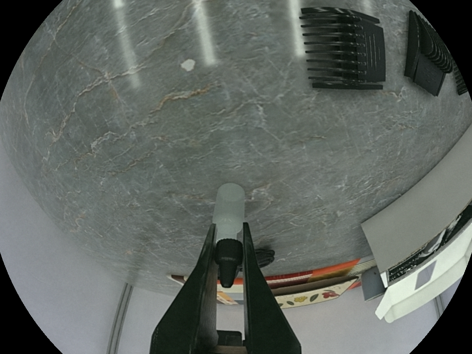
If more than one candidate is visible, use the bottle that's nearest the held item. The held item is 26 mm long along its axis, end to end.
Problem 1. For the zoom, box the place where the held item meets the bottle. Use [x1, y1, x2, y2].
[190, 200, 290, 300]
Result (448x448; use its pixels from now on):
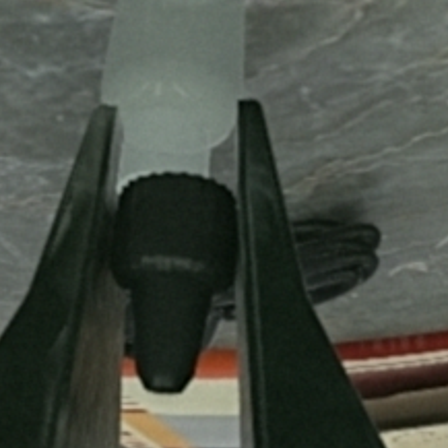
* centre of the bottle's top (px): [161, 193]
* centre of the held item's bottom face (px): [178, 199]
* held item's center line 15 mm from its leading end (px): [170, 307]
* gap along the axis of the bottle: 0.8 mm
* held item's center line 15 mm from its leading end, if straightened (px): [169, 307]
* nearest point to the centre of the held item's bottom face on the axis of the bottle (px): [161, 199]
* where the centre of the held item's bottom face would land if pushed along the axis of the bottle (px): [178, 194]

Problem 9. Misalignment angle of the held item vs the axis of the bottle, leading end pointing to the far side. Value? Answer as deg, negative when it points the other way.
-1

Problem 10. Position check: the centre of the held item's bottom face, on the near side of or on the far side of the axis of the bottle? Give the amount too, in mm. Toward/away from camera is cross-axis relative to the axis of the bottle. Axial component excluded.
0.2 mm to the near side

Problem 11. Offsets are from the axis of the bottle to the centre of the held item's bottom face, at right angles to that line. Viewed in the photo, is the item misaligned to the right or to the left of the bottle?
Right

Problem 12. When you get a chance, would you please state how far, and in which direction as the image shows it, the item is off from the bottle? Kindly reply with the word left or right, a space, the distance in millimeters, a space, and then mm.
right 2.2 mm
